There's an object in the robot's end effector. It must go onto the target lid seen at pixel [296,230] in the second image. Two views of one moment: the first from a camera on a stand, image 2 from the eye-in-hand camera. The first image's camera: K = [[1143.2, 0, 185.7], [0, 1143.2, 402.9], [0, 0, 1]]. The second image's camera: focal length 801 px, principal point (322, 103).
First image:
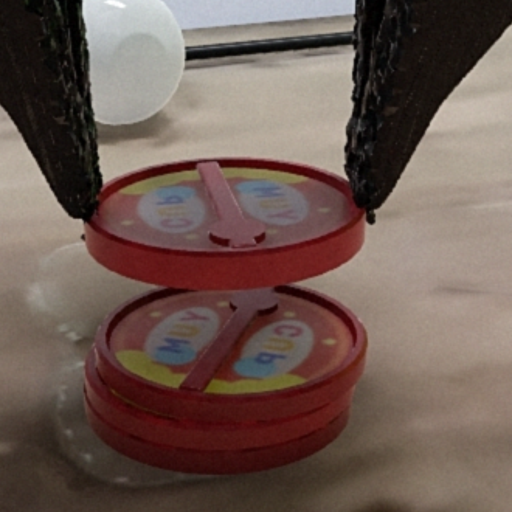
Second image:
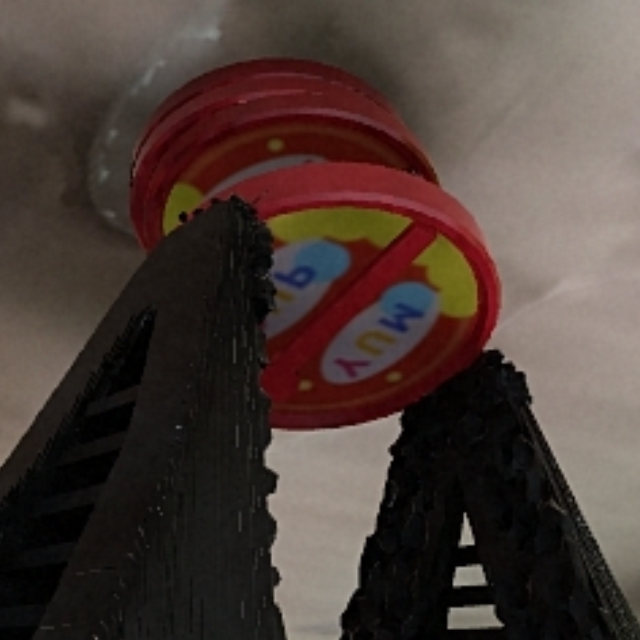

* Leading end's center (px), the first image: (224, 233)
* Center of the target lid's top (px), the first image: (230, 331)
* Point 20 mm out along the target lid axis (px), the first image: (230, 228)
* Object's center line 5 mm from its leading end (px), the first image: (224, 207)
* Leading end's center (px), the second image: (322, 293)
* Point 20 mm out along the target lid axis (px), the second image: (305, 329)
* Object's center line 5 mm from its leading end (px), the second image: (325, 321)
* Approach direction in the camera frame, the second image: [-0.10, -0.59, 0.80]
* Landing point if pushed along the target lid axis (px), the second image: (312, 211)
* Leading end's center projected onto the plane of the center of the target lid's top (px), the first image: (224, 319)
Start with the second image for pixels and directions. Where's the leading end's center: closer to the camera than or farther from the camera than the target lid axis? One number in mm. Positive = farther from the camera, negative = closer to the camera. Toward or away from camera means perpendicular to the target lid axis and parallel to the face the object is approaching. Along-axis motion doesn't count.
-3.9
